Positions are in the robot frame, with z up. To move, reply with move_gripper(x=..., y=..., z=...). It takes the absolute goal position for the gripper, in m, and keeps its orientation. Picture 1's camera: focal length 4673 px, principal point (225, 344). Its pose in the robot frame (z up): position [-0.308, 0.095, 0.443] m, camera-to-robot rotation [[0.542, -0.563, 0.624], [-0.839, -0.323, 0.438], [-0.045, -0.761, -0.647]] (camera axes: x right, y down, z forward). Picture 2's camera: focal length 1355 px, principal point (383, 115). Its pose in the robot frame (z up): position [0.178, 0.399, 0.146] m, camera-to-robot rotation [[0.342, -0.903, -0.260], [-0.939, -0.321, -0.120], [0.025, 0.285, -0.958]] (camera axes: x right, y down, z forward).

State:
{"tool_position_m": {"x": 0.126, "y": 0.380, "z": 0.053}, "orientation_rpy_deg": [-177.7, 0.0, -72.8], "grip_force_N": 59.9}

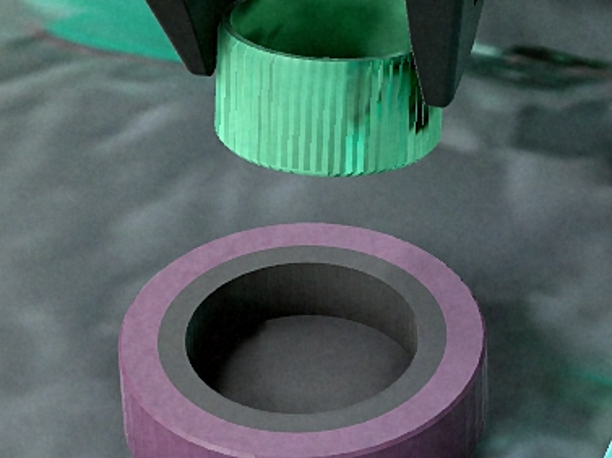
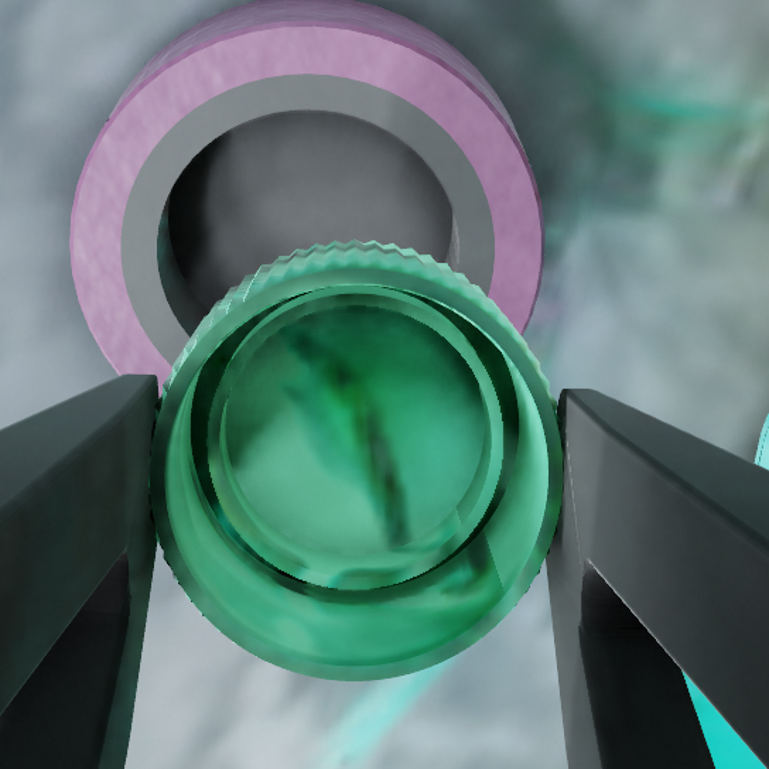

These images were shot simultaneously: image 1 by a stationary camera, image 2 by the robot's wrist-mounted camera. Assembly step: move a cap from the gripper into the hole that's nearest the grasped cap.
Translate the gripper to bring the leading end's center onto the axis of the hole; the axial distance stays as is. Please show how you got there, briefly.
Now at {"x": 0.126, "y": 0.380, "z": 0.053}
Move by {"x": -0.002, "y": 0.005, "z": 0.000}
x: 0.126 - 0.002 = 0.124
y: 0.380 + 0.005 = 0.385
z: 0.053 + 0.000 = 0.053
Answer: move_gripper(x=0.124, y=0.385, z=0.053)
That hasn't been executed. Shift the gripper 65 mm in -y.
move_gripper(x=0.126, y=0.315, z=0.053)
